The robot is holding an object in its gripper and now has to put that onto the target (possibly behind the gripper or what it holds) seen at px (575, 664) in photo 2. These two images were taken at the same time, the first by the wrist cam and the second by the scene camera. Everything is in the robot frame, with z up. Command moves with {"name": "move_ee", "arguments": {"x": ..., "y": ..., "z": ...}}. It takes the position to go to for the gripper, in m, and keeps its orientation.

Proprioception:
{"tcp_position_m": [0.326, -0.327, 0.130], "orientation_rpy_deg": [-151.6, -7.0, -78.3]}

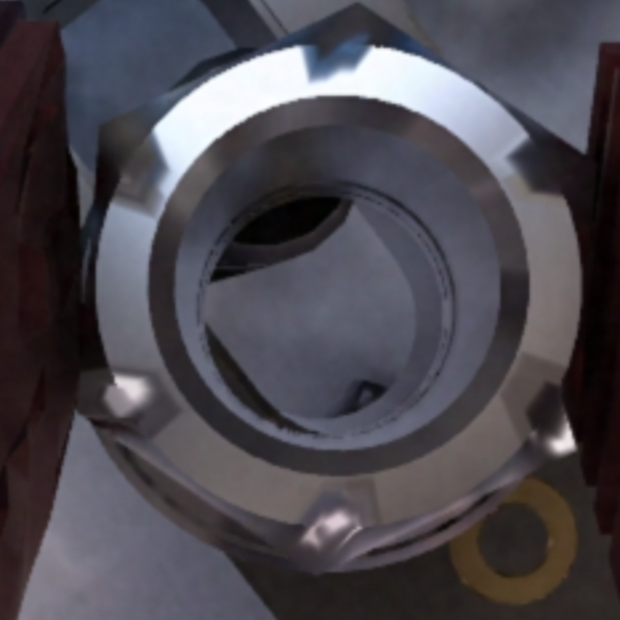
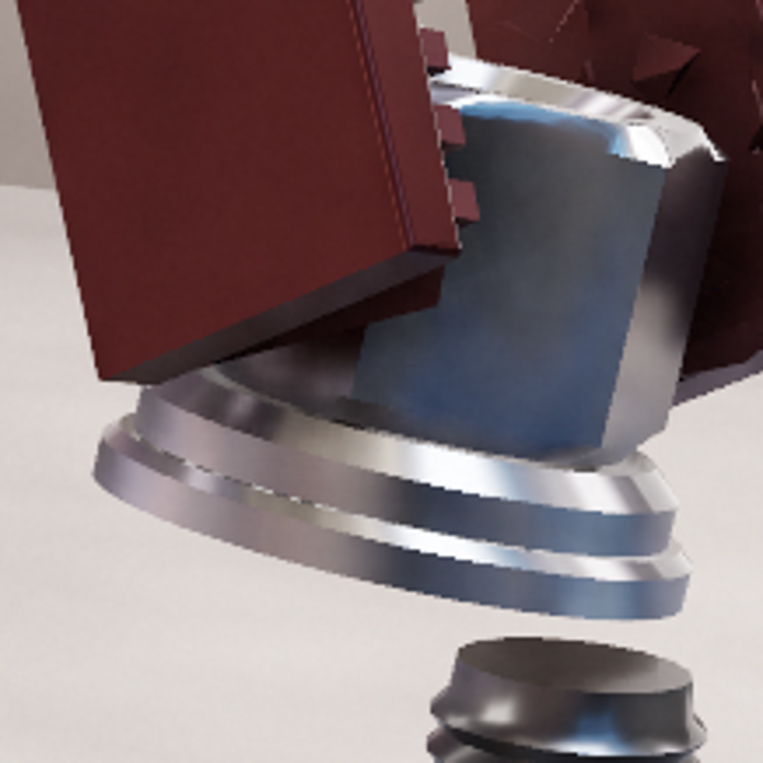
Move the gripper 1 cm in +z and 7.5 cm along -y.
{"name": "move_ee", "arguments": {"x": 0.326, "y": -0.402, "z": 0.140}}

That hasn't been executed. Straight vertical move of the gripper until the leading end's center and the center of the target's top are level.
{"name": "move_ee", "arguments": {"x": 0.326, "y": -0.327, "z": 0.125}}
